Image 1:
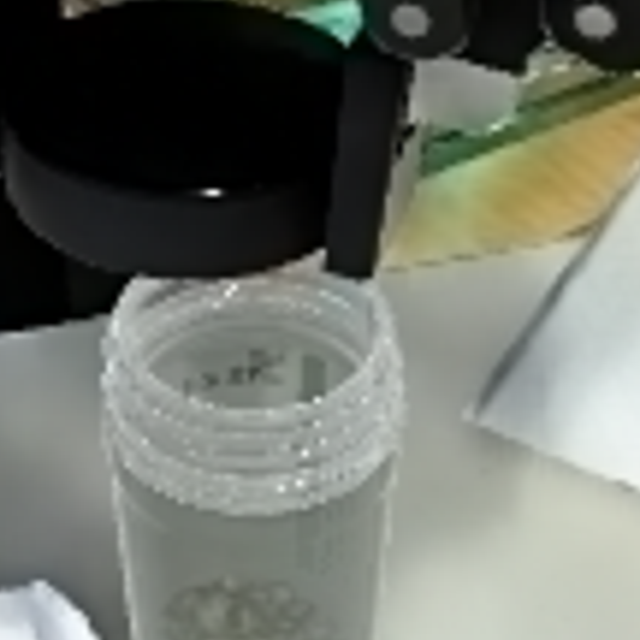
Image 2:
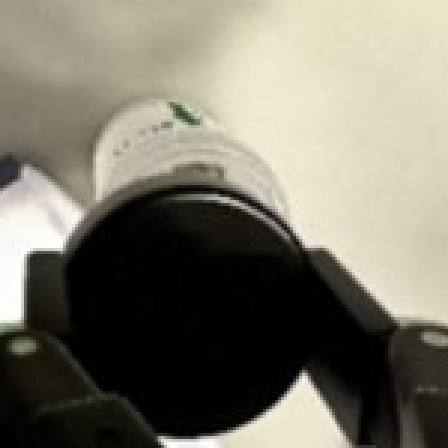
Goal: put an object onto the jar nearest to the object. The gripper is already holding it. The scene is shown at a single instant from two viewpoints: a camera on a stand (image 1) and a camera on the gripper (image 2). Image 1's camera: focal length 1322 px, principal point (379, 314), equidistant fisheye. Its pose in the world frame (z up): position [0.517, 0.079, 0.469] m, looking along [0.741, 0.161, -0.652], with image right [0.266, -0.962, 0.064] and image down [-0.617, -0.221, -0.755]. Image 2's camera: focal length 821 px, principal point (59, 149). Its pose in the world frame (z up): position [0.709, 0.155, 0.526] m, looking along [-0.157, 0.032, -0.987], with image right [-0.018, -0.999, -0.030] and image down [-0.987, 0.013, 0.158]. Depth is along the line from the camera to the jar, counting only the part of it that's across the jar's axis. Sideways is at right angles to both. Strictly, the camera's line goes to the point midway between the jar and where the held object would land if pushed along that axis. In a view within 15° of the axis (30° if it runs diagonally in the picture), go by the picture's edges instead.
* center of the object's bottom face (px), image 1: (188, 163)
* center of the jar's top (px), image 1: (253, 319)
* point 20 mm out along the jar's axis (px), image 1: (253, 211)
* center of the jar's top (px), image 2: (200, 240)
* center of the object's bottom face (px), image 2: (177, 293)
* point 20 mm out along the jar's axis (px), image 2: (213, 266)
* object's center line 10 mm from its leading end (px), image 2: (186, 311)
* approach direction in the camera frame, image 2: [0.03, -0.16, 0.99]
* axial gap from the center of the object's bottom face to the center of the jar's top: 28.2 mm
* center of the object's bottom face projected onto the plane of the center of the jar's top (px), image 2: (164, 254)
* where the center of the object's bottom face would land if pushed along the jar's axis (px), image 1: (193, 319)

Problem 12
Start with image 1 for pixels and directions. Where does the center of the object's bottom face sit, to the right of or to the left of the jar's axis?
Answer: left

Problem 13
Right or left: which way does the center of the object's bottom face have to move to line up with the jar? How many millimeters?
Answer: 8.9 mm right

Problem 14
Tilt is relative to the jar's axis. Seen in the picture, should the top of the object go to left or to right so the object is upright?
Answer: left

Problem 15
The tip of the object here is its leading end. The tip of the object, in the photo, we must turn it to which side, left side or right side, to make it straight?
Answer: right
